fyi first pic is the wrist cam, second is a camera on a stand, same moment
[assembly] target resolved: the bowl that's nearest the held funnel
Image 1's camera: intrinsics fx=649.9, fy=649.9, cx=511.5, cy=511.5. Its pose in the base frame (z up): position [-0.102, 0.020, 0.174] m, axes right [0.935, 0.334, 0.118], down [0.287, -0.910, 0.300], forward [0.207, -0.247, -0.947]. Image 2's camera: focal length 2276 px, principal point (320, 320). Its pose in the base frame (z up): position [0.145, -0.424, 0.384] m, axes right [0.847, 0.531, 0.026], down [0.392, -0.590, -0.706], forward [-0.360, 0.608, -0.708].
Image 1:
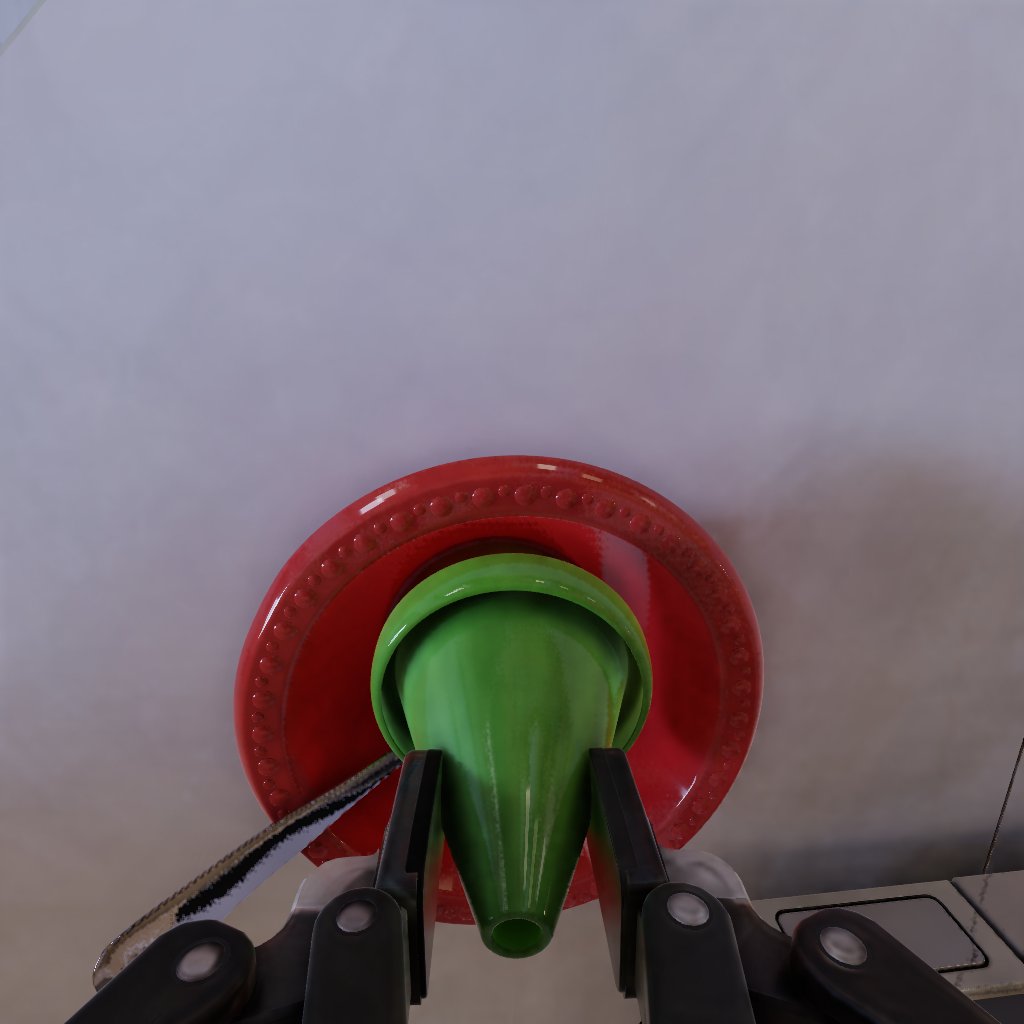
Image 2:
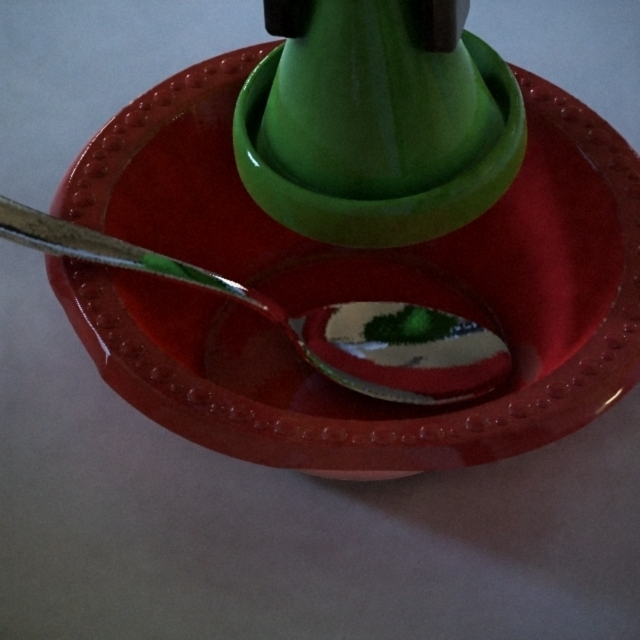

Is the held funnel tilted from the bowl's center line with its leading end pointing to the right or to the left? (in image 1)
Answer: right
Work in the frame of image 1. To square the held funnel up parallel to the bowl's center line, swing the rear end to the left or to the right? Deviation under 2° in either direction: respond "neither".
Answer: right
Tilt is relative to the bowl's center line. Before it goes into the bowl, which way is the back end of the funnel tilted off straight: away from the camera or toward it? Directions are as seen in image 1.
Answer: The back end is tilted 5° away from the camera.
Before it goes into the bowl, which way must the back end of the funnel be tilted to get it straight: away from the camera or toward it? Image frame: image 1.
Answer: The back end must be tilted 5° toward the camera.
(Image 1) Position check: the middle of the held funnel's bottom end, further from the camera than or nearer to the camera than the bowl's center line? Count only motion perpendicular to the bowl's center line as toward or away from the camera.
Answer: nearer
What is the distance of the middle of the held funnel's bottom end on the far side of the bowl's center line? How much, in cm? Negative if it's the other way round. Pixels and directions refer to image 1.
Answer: -2.2
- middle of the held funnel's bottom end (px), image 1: (511, 670)
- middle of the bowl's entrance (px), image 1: (512, 728)
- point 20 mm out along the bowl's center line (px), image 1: (521, 777)
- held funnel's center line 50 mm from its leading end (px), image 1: (516, 835)
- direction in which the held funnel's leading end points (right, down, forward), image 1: [-0.02, -0.40, 0.92]
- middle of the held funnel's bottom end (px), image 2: (380, 143)
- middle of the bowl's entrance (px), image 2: (364, 223)
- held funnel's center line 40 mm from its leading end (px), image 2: (368, 20)
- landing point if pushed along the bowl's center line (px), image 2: (379, 162)
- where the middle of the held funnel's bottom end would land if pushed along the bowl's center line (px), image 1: (509, 658)
